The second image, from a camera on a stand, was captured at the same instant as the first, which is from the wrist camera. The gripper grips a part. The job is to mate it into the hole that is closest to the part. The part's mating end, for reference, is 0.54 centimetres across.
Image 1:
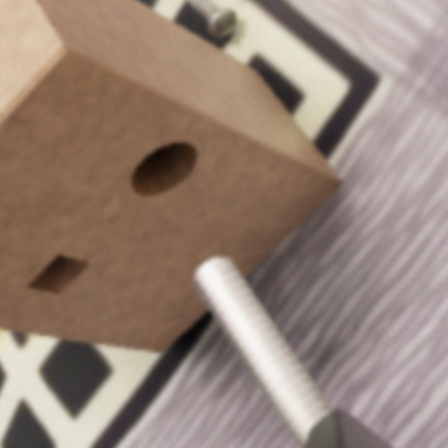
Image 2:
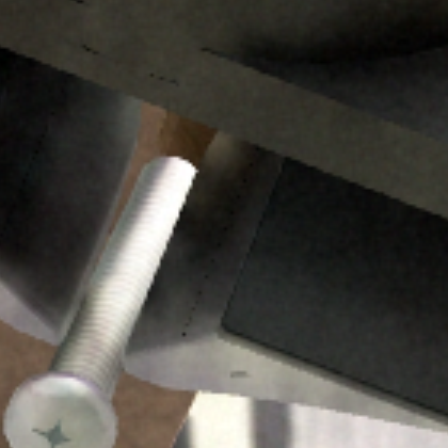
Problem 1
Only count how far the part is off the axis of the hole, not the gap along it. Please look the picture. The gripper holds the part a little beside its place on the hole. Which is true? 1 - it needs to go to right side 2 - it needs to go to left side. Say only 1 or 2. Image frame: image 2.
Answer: 1
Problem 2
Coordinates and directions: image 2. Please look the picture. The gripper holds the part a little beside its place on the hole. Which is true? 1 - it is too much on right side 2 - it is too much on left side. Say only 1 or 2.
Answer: 2
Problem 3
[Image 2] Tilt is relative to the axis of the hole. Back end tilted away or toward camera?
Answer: away
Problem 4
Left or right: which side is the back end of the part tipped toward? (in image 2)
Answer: Left
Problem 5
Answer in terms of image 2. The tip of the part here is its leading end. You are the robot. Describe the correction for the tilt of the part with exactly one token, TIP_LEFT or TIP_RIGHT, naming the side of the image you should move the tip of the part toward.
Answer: TIP_LEFT
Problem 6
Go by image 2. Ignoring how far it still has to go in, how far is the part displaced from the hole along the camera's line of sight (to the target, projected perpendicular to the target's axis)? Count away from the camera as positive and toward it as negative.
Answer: -0.9 mm
